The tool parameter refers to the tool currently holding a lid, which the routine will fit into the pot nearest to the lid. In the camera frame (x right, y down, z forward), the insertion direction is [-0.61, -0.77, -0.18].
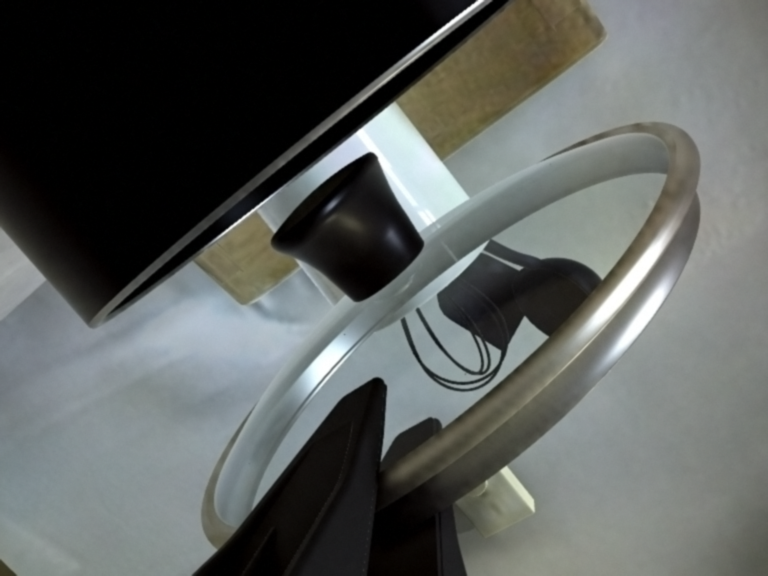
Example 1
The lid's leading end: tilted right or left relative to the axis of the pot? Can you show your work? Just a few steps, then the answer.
Leading end at [317, 187]
50 mm back along its center line: [427, 317]
If it were straight, that would be at [423, 321]
The difference has a component of 5.9 px right
At about 3.36 px/mm, that's 5.9 / 3.36 = 1.8 mm
Its tail end leans asin(1.8 / 50) = 2° that way, so its leading end points left
So: left

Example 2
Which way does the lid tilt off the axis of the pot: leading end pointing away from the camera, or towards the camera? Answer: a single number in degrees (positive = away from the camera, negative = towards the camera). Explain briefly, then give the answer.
Leading end at [317, 187]
50 mm back along its center line: [427, 317]
If it were straight, that would be at [423, 321]
The difference has a component of 0.7 px away from the camera
At about 0.83 px/mm, that's 0.7 / 0.83 = 0.8 mm
Its tail end leans asin(0.8 / 50) = 1° that way, so its leading end points towards the camera
So: -1
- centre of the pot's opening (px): [332, 142]
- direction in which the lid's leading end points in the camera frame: [-0.64, -0.74, -0.19]
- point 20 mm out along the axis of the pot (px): [376, 197]
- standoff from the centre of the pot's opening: 7.2 mm
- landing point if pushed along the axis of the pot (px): [301, 167]
